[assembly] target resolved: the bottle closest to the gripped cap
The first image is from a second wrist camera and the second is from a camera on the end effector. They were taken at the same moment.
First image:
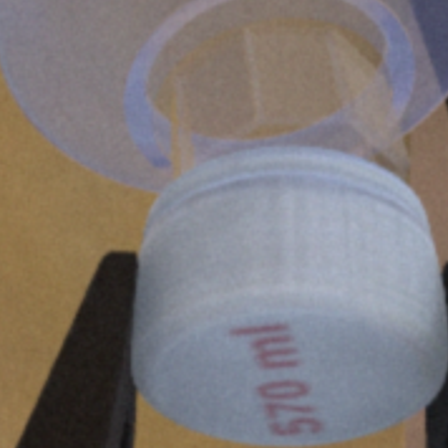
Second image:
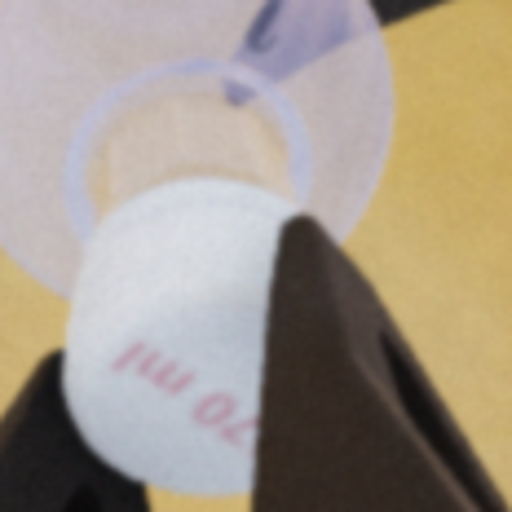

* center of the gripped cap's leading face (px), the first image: (286, 235)
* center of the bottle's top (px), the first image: (291, 197)
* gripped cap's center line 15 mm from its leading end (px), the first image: (288, 353)
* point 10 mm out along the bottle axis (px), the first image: (304, 267)
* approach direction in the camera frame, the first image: [-0.12, -0.72, 0.69]
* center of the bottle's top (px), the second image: (199, 245)
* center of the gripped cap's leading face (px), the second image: (206, 278)
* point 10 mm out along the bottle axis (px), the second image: (206, 295)
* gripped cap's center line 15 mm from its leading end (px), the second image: (210, 374)
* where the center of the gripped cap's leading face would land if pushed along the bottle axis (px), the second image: (203, 261)
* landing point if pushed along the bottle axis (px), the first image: (282, 210)
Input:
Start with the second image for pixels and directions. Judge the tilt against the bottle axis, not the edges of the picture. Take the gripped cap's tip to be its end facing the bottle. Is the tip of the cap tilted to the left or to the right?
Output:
The tip is tilted to the right.
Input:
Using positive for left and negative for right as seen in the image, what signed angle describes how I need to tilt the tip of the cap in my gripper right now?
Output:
4°
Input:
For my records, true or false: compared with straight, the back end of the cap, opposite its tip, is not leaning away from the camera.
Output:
False
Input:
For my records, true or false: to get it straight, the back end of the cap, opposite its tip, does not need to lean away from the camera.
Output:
True
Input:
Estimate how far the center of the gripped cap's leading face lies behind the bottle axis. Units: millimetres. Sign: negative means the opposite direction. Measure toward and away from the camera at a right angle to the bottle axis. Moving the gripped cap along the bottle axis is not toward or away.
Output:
2
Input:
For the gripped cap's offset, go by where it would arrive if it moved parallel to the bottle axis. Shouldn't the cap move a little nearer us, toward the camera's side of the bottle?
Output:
Yes
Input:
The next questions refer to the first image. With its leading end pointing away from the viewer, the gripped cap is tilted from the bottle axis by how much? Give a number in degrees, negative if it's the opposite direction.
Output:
-2
